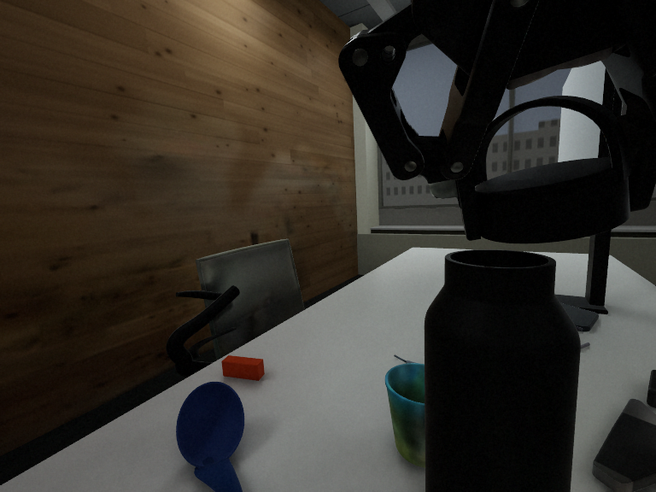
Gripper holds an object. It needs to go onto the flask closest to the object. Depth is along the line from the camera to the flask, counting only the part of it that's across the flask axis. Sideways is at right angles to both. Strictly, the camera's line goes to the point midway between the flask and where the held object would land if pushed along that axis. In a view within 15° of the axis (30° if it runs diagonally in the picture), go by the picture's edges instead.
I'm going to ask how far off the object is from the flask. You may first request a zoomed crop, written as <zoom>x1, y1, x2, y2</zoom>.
<zoom>336, 50, 656, 370</zoom>
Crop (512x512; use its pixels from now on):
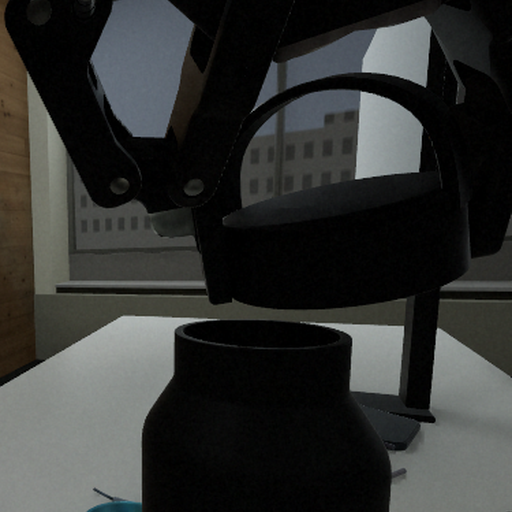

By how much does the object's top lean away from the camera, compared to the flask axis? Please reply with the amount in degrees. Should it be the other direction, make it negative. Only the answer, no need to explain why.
-11

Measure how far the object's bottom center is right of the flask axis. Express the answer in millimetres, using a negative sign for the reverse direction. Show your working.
Bottom at (334, 275), flask at (256, 331)
Gap along the axis ≈ 19.0 mm
Pushed straight on, it lands at (330, 336)
Its miss has a component of 74.2 px right
Scale that way ≈ 3.62 px/mm
Offset = 74.2 / 3.62 = 20.5 mm
Answer: 20.5

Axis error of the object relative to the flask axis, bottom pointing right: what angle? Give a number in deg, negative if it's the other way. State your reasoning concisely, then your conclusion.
Bottom at (334, 275)
50 mm back along its center line: (313, 108)
If it were straight, that would be at (344, 104)
The difference has a component of 32.3 px left
At about 4.27 px/mm, that's 32.3 / 4.27 = 7.6 mm
Its top leans asin(7.6 / 50) = 9° that way, so its bottom points right
Answer: 9

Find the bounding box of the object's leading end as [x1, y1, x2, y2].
[227, 246, 470, 310]

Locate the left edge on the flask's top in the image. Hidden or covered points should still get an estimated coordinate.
(174, 327)

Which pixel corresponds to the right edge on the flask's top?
(353, 336)

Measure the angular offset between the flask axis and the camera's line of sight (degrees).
79°

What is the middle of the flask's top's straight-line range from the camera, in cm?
18.8 cm

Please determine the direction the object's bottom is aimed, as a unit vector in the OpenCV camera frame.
[0.28, 0.93, 0.23]

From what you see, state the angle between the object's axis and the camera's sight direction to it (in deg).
73°

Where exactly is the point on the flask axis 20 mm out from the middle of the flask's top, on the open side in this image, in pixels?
(258, 272)
